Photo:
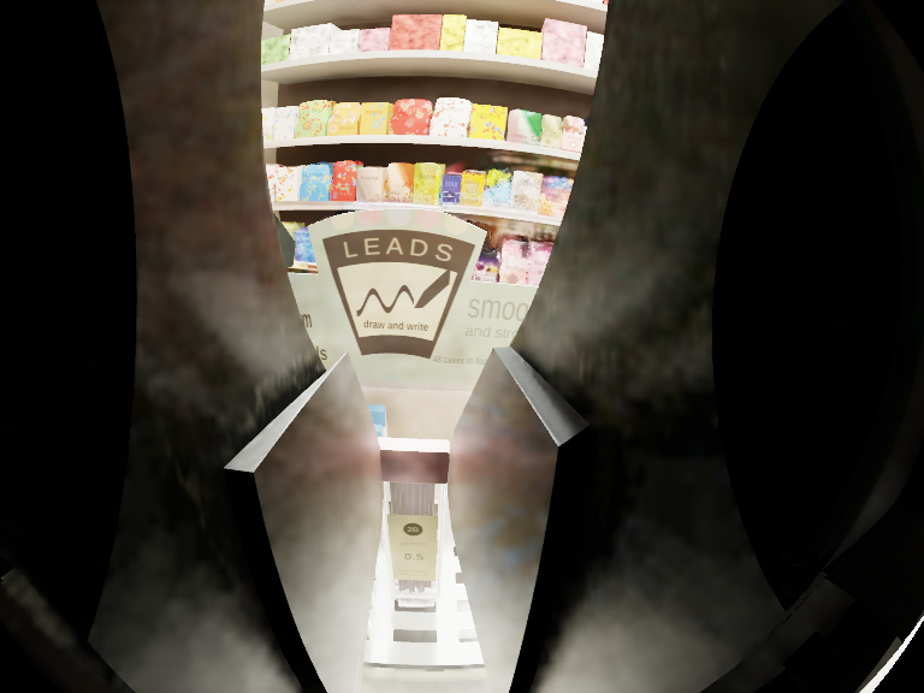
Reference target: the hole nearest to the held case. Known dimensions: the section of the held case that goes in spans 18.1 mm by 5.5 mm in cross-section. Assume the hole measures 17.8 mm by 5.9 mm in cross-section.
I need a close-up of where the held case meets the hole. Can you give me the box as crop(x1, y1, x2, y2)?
crop(380, 470, 550, 640)
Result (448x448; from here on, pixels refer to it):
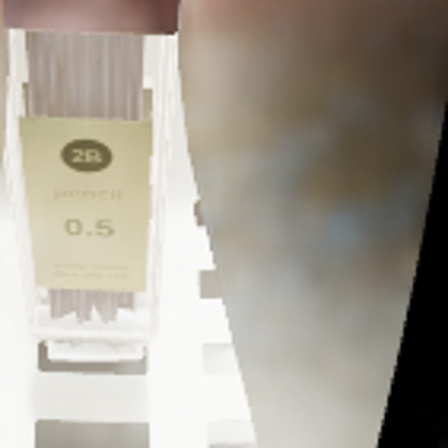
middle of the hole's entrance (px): [92, 358]
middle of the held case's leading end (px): [93, 323]
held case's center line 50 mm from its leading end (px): [86, 101]
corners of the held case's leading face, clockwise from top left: [30, 304], [157, 309], [158, 341], [28, 336]
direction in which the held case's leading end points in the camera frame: [-0.07, 0.92, 0.39]
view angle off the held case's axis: 29 degrees
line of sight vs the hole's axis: 19 degrees
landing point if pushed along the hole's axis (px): [94, 367]

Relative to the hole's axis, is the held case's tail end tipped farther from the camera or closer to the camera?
farther

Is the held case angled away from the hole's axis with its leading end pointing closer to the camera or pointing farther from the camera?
closer

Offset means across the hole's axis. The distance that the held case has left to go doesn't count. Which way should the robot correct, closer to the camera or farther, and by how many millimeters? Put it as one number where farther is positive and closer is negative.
+2 mm

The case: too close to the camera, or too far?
Too close
